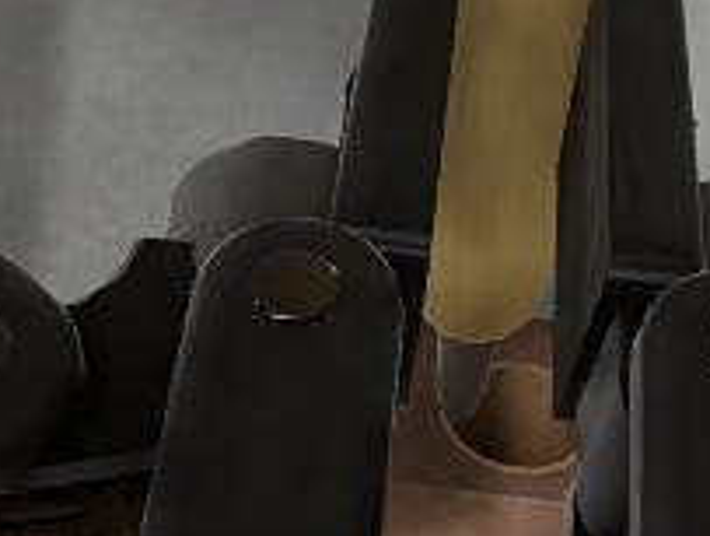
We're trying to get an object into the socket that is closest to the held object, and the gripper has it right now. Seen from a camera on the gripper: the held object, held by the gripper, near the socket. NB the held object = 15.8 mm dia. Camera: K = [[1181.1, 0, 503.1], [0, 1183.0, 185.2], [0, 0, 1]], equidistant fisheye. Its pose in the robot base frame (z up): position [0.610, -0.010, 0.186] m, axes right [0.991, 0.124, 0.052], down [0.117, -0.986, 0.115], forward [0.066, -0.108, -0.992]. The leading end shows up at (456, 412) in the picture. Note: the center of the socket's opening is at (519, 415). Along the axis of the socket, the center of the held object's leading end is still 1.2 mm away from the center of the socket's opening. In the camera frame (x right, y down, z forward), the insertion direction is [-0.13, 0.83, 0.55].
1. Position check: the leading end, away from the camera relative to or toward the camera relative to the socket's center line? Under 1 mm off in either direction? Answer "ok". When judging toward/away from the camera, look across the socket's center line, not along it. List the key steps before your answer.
Leading end at (456, 412), socket at (519, 415)
Gap along the axis ≈ 1.2 mm
Pushed straight in, it lands at (455, 419)
Its miss has a component of 14.2 px toward the camera
Scale that way ≈ 5.85 px/mm
Offset = 14.2 / 5.85 = 2.4 mm
So: Toward
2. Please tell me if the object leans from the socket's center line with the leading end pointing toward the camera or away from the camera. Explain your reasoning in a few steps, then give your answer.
Leading end at (456, 412)
50 mm back along its center line: (508, 50)
If it were straight, that would be at (511, 28)
The difference has a component of 20.9 px toward the camera
At about 4.81 px/mm, that's 20.9 / 4.81 = 4.3 mm
Its back end leans asin(4.3 / 50) = 5° that way, so its leading end points away from the camera
So: Away
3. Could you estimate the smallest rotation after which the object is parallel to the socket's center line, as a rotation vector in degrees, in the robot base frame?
[-5, 0, 0]
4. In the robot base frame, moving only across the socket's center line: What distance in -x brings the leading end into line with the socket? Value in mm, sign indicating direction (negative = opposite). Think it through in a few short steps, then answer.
Move right ≈ 7.4 mm, along [1.00, -0.04, 0.09]
Move away from the camera ≈ 2.4 mm, along [0.10, 0.45, -0.89]
x: 7.4 × 1.0 + 2.4 × 0.1 = 7.6 mm
So: -7.6
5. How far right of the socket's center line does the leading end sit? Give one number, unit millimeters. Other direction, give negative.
-7.4
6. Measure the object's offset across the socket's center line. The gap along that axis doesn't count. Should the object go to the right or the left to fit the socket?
It should go to the right.
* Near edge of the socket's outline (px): (512, 467)
